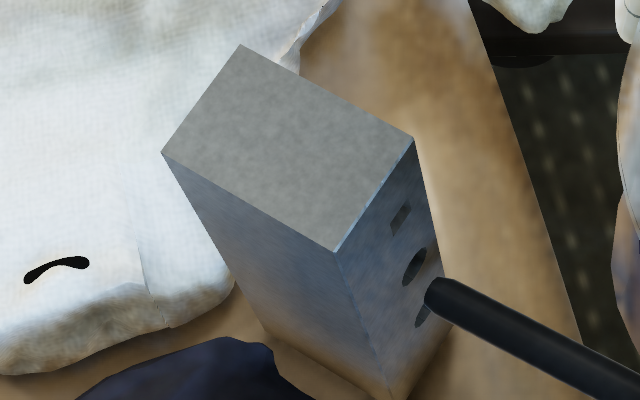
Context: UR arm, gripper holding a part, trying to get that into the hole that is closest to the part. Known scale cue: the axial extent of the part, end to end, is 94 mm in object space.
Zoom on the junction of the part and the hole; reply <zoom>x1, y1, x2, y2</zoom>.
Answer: <zoom>350, 180, 570, 400</zoom>
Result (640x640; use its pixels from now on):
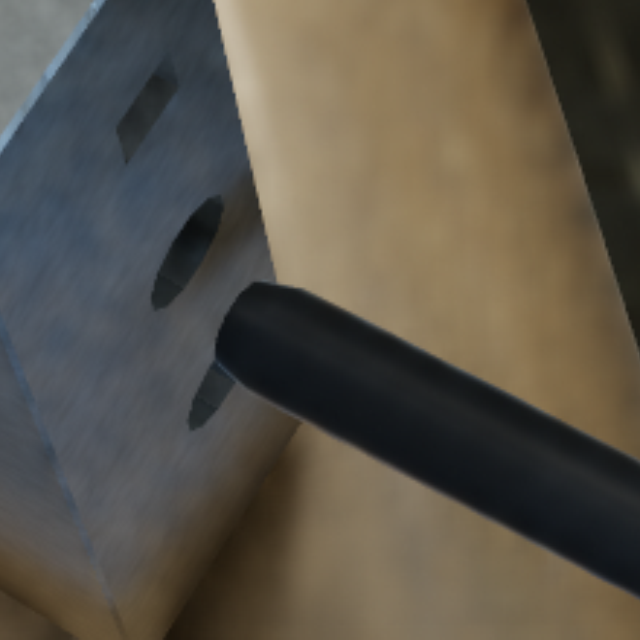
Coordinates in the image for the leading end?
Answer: (241, 323)
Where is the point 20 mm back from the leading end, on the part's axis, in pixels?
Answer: (422, 417)
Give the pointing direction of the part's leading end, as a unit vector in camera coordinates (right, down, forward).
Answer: [-0.80, -0.40, 0.45]
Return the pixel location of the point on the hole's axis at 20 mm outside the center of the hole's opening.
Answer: (366, 355)
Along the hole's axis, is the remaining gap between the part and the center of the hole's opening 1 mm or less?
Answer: no
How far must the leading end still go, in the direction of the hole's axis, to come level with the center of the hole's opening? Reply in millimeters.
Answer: 8.9 mm
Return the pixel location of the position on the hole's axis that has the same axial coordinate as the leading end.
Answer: (266, 298)
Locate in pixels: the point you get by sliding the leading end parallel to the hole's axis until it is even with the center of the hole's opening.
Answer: (161, 277)
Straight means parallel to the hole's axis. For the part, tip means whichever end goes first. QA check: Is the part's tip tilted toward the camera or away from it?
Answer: The tip is tilted 7° away from the camera.
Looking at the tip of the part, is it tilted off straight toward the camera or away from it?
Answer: Away
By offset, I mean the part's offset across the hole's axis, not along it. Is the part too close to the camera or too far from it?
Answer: Too close
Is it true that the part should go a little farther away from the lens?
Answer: Yes
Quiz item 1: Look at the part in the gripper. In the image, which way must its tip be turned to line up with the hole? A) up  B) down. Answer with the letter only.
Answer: A
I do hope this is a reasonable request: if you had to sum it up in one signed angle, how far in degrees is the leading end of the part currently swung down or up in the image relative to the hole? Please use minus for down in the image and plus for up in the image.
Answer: -2°
